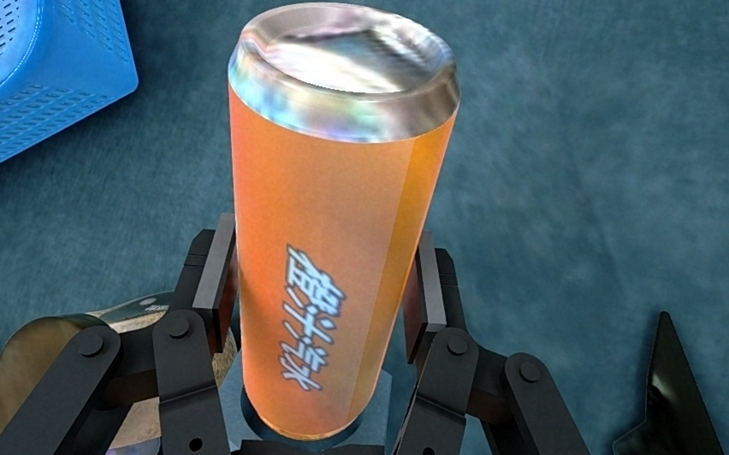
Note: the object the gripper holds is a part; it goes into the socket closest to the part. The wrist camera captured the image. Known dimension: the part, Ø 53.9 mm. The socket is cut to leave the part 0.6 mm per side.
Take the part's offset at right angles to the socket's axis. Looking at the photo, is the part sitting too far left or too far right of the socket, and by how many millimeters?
Too far right, 1 mm

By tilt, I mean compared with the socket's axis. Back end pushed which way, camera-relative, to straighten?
Away from the camera.

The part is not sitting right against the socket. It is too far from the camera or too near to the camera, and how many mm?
Too near to the camera, by 4 mm.

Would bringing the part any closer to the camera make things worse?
Yes
